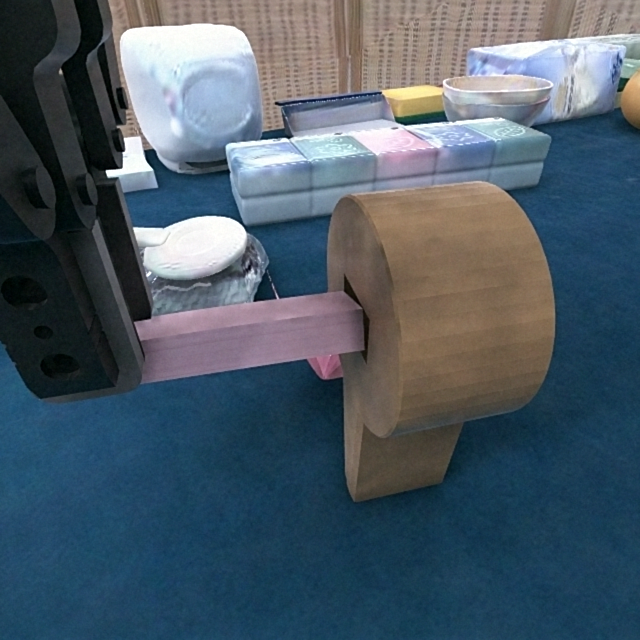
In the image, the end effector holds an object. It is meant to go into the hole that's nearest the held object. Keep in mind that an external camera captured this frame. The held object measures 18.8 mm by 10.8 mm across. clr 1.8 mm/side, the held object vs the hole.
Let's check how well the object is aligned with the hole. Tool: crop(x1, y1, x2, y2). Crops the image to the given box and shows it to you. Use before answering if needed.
crop(50, 140, 370, 460)
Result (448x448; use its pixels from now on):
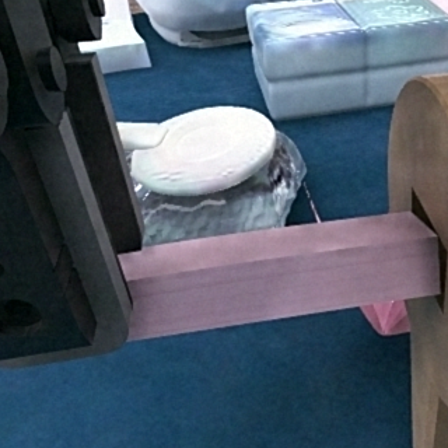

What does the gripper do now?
Roll the object 19 degrees clockwise, as seen from its rear end. Then guide it straight in.

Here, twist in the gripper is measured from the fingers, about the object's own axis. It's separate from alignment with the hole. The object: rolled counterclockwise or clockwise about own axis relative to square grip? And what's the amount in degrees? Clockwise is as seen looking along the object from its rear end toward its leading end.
counterclockwise, 17 degrees

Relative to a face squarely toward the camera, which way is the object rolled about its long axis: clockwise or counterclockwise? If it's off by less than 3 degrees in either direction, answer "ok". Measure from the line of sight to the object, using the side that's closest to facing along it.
clockwise
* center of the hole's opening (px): (427, 248)
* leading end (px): (424, 250)
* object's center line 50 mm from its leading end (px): (151, 287)
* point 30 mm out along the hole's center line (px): (268, 272)

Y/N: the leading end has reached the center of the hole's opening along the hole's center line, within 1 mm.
yes
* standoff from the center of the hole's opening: 0.5 mm
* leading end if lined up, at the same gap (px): (424, 248)
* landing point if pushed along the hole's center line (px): (426, 249)
